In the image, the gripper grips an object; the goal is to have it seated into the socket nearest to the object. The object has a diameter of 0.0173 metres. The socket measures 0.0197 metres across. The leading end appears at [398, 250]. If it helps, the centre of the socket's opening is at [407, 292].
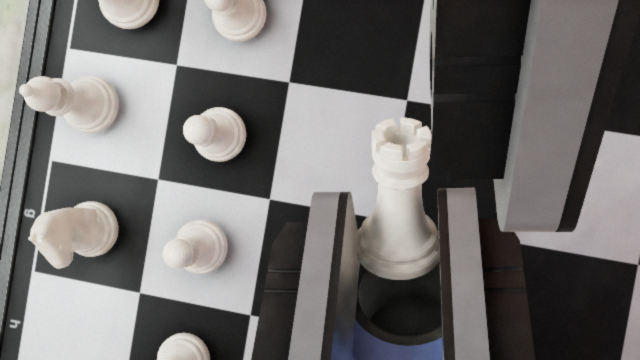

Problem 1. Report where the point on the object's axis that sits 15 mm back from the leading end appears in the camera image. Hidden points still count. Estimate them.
[399, 193]
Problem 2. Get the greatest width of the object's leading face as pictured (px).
86
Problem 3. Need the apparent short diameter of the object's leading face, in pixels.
60
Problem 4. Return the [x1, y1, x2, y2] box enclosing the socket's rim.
[358, 252, 457, 336]
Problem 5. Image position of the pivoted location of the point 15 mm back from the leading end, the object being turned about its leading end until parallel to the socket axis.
[394, 202]
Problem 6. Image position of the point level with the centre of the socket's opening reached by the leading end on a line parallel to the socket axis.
[399, 263]
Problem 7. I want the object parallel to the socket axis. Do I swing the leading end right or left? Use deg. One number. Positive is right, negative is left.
4
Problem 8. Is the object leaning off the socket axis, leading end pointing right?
No
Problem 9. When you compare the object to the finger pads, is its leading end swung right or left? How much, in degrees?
4 degrees left
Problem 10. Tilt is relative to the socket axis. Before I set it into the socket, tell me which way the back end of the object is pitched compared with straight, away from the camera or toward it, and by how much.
Away from the camera by 9°
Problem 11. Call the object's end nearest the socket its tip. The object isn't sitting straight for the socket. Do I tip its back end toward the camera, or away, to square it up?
Toward
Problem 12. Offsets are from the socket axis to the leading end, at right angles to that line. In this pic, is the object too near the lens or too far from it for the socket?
Too far
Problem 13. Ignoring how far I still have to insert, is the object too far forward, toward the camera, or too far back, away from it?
It's too far back.
